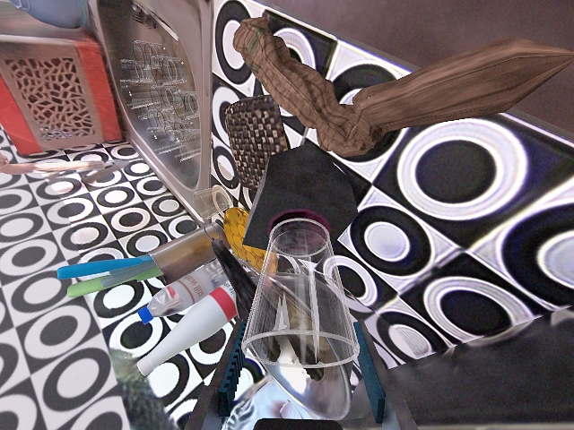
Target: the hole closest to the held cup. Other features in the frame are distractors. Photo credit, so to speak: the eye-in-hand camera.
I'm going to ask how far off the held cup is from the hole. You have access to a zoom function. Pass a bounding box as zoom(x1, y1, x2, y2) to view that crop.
zoom(170, 130, 450, 410)
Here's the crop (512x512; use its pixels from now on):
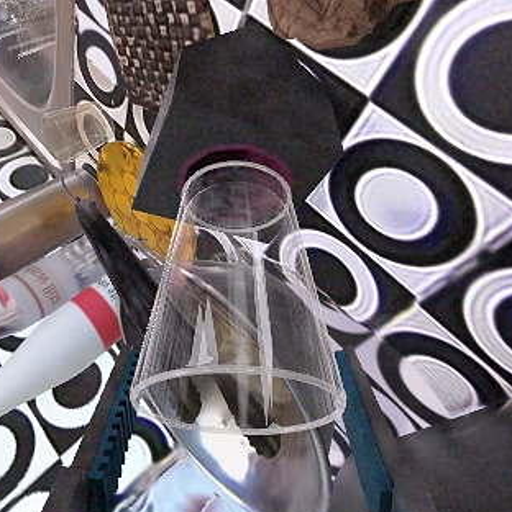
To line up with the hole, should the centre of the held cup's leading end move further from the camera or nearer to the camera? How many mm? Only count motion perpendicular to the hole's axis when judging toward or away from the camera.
26.8 mm further
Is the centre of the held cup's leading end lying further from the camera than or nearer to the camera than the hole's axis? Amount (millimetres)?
26.8 mm nearer
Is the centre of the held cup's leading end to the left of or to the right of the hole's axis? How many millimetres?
0.6 mm right
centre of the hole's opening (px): (234, 186)
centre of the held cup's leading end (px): (236, 198)
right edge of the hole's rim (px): (287, 186)
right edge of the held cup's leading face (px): (291, 198)
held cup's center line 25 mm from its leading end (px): (236, 242)
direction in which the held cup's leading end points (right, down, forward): [0.04, -0.70, 0.71]
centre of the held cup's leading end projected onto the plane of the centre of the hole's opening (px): (236, 152)
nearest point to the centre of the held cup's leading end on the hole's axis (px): (234, 231)
